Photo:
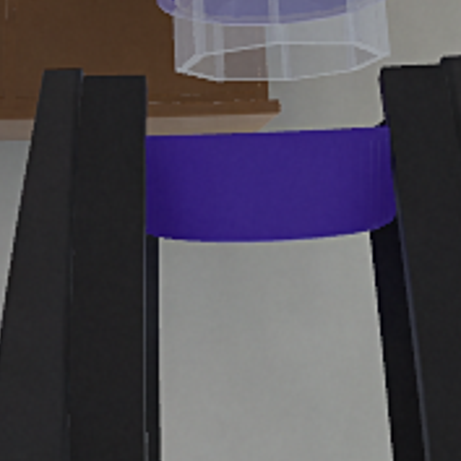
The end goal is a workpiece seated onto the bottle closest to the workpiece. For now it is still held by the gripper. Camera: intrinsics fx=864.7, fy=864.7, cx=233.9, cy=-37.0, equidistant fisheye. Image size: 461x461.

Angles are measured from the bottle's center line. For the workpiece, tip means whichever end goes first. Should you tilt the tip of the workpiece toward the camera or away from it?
away

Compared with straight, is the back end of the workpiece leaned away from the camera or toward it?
Away from the camera

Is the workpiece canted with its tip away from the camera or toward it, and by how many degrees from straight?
Tip toward the camera, 5.9°

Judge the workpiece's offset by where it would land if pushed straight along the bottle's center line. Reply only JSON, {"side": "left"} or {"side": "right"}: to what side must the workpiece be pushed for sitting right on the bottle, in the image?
{"side": "right"}
